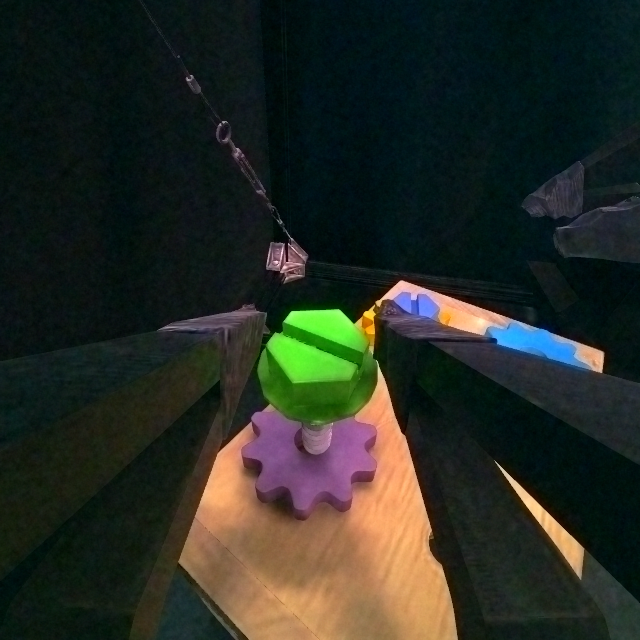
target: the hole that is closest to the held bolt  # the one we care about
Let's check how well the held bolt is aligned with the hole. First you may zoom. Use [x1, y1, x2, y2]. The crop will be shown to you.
[250, 360, 400, 510]
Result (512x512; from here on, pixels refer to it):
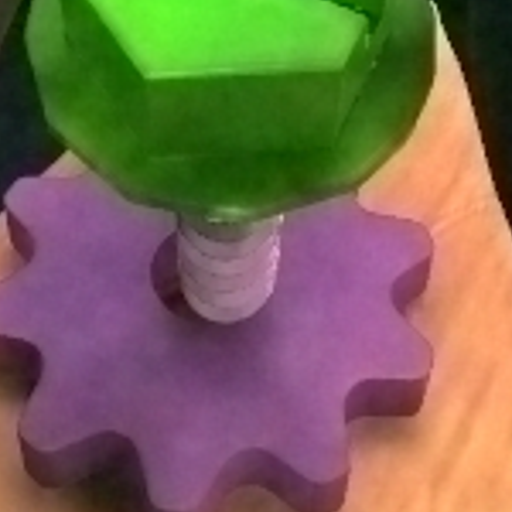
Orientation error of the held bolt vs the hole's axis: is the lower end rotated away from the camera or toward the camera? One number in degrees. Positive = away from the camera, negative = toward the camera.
10
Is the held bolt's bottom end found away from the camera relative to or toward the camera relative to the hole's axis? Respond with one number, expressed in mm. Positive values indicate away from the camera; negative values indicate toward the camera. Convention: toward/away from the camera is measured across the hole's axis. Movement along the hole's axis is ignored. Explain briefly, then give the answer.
Lower end at (227, 276), hole at (208, 269)
Gap along the axis ≈ 3.5 mm
Pushed straight in, it lands at (226, 293)
Its miss has a component of 23.9 px toward the camera
Scale that way ≈ 7.74 px/mm
Offset = 23.9 / 7.74 = 3.1 mm
So: -3.1
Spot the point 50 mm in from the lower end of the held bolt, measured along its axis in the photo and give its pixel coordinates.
(231, 19)
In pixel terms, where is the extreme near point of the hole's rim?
(206, 322)
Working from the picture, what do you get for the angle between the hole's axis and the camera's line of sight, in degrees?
33 degrees
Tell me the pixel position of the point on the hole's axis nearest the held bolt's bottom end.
(208, 252)
